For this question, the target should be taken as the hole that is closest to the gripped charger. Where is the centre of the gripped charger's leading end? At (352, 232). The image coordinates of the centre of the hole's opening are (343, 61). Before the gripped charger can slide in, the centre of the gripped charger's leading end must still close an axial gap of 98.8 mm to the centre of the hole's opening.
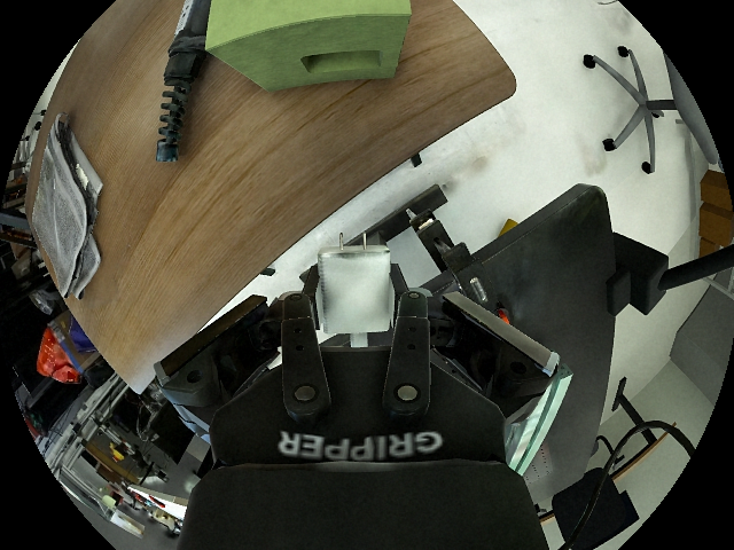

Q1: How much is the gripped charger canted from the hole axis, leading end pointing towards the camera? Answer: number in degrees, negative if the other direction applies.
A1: -6

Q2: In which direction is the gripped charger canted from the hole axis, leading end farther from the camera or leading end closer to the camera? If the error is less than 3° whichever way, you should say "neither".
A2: Farther

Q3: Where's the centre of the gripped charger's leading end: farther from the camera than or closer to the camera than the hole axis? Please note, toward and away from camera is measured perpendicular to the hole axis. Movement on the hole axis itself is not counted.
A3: Closer

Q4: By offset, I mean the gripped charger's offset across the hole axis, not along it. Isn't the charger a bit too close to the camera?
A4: Yes

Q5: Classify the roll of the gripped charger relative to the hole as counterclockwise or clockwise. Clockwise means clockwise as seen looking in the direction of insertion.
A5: Clockwise

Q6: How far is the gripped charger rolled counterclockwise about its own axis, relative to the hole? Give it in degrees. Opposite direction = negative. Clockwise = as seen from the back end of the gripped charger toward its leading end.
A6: -4
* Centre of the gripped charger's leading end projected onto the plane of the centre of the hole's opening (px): (342, 59)
